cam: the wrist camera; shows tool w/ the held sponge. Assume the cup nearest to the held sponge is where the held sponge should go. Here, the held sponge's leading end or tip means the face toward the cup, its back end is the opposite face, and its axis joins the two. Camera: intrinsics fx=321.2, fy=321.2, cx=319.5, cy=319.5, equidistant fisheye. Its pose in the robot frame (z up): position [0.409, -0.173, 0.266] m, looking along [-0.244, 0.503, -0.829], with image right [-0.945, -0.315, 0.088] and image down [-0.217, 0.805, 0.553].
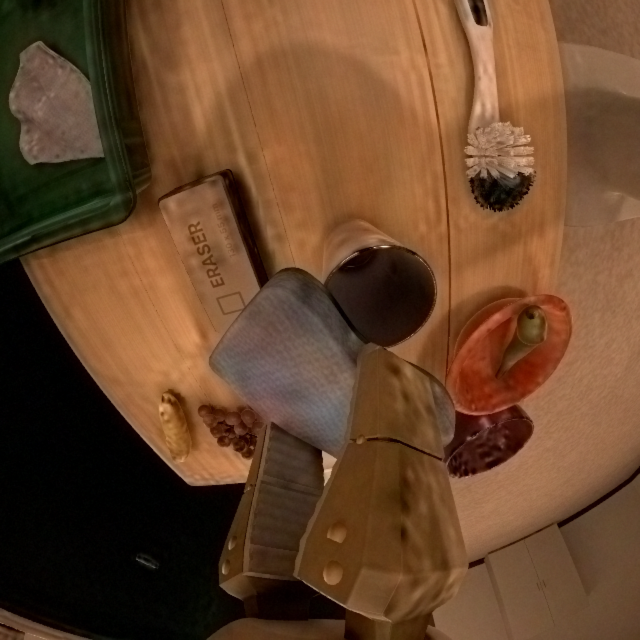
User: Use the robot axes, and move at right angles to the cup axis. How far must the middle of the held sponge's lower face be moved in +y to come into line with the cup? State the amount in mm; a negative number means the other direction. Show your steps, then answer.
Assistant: Move right ≈ 33.8 mm, along [-0.80, -0.60, 0.00]
Move away from the camera ≈ -1.4 mm, along [-0.60, 0.80, 0.00]
y: 33.8 × -0.6 + -1.4 × 0.8 = -21.4 mm
So: -21.4
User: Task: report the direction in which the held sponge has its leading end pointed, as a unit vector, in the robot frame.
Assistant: [-0.31, -0.09, -0.95]
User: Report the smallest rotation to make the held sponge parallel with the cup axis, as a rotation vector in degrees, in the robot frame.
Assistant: [6, -18, 0]
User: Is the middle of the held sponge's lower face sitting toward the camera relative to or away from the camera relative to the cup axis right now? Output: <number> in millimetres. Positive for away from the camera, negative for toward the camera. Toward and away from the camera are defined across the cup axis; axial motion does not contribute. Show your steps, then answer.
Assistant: Leading end at (339, 378), cup at (380, 303)
Gap along the axis ≈ 49.2 mm
Pushed straight on, it lands at (328, 322)
Its miss has a component of 1.8 px away from the camera
Scale that way ≈ 1.36 px/mm
Offset = 1.8 / 1.36 = 1.3 mm
So: 1.3
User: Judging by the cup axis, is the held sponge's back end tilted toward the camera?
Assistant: yes
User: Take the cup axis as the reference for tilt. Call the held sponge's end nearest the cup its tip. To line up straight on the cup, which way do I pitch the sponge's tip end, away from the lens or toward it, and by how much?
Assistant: Toward the lens, 7°
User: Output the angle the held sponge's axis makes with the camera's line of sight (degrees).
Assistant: 44°
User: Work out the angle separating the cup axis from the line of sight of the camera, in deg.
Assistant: 34°
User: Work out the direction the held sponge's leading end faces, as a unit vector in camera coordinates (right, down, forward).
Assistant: [0.24, -0.53, 0.81]
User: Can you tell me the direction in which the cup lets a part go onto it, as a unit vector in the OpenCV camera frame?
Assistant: [-0.09, -0.55, 0.83]
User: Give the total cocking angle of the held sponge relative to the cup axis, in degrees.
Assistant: 19°
